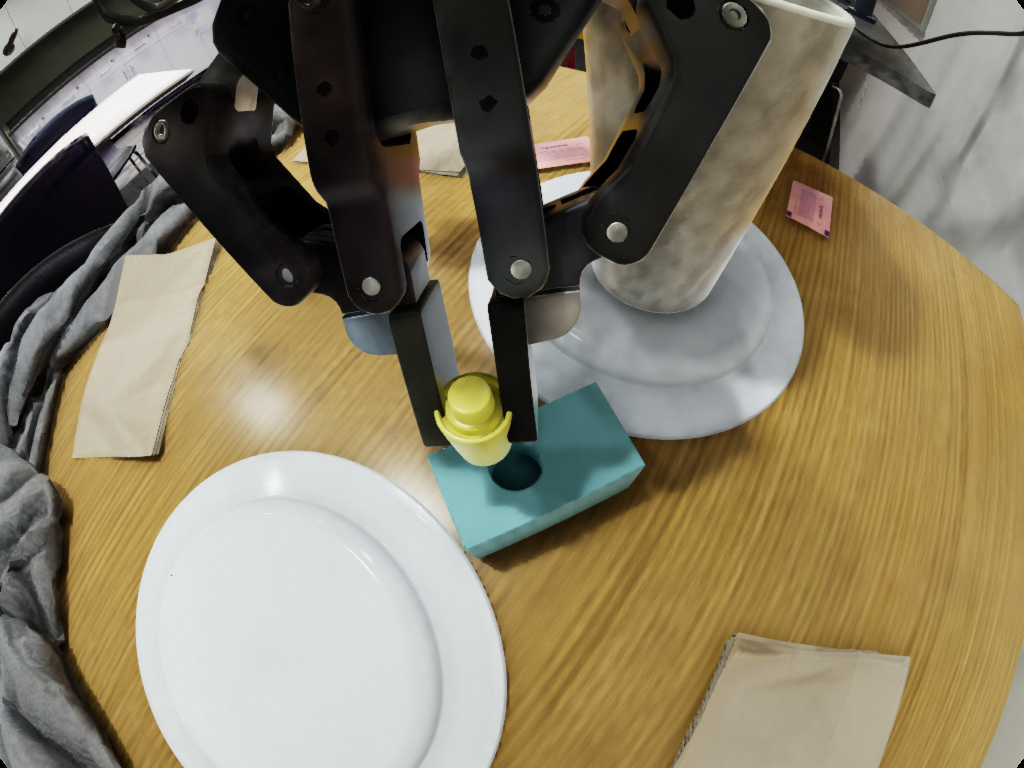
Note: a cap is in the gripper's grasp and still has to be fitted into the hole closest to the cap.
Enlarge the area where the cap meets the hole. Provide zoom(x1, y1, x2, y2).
zoom(410, 340, 580, 510)
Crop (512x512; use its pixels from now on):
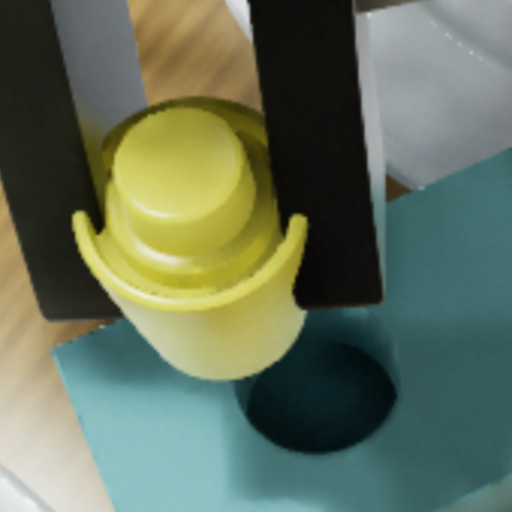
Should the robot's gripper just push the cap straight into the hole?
No. Move the cap 7 mm right. Then slide it straight in.
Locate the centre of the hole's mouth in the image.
(316, 372)
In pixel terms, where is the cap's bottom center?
(224, 301)
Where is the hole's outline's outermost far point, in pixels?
(297, 296)
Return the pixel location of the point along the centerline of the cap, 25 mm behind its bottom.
(182, 177)
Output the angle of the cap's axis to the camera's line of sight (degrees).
23°
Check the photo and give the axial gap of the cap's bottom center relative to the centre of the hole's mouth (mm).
28 mm
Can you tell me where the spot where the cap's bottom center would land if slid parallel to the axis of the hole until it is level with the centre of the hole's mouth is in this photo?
(252, 390)
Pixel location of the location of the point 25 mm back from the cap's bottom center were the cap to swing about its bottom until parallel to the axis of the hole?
(186, 182)
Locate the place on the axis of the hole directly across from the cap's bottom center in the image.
(302, 279)
